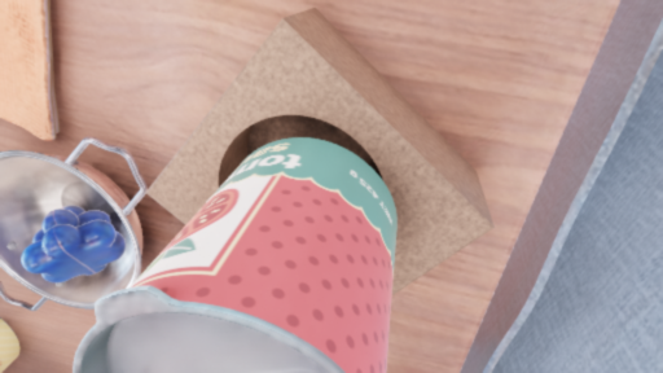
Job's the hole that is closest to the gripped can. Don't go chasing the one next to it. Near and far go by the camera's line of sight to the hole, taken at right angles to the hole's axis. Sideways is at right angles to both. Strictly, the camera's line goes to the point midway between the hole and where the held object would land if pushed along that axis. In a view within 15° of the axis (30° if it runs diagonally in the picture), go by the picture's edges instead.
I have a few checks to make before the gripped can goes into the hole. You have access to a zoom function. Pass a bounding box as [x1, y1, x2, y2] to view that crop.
[170, 3, 540, 373]
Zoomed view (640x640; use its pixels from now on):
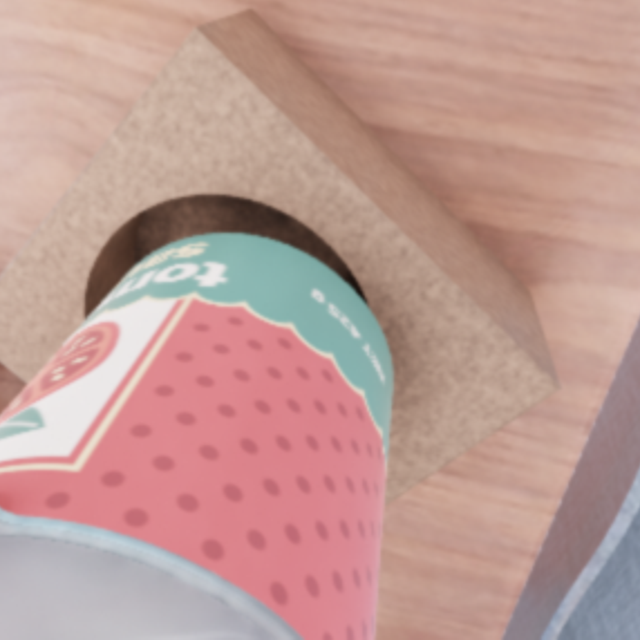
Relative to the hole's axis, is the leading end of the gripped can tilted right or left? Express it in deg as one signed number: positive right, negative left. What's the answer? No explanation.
0
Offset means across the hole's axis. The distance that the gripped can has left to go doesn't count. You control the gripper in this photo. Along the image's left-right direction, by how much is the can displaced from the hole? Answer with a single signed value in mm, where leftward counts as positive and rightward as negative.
-6.6 mm
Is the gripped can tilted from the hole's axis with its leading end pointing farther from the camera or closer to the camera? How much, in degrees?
Closer, 1 deg
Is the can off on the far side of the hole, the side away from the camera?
Yes
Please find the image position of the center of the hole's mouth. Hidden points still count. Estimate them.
(225, 338)
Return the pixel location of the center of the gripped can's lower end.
(243, 371)
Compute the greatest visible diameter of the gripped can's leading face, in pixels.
299 px
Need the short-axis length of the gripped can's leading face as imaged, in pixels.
245 px
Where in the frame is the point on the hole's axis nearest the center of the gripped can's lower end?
(220, 348)
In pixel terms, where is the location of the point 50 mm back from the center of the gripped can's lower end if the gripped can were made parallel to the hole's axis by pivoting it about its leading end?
(173, 536)
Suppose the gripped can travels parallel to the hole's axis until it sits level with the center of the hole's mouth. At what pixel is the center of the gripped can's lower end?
(248, 360)
